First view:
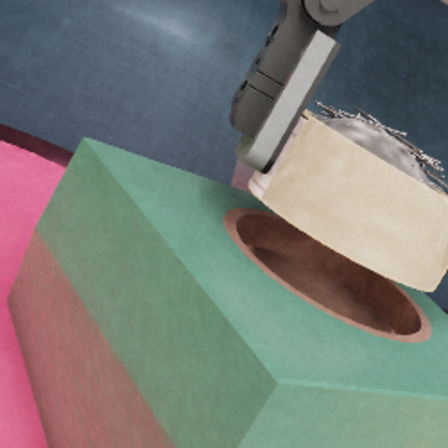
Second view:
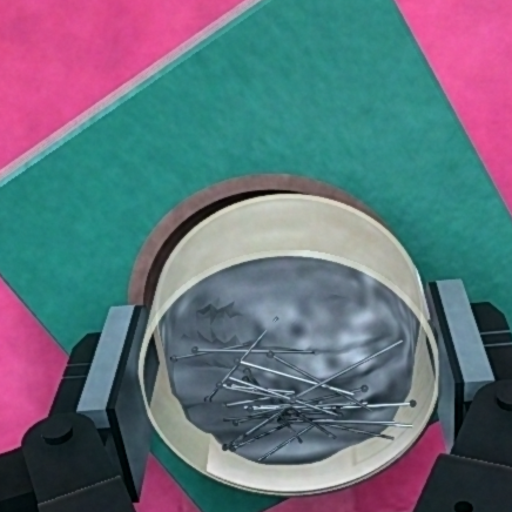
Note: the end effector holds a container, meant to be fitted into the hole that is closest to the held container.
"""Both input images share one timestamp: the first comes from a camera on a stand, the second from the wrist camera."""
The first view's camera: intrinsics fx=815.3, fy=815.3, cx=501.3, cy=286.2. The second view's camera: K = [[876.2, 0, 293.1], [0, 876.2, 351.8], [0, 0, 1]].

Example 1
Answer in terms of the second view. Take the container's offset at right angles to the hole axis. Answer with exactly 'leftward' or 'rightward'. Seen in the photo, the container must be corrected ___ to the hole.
leftward
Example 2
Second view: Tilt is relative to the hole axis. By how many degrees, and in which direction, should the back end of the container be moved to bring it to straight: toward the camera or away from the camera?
6°, toward the camera
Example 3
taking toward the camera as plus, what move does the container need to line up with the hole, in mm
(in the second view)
-5.3 mm
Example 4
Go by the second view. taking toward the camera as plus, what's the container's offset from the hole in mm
+5.3 mm
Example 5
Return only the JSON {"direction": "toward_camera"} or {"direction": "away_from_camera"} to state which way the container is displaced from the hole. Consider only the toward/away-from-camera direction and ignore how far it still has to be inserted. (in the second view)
{"direction": "toward_camera"}
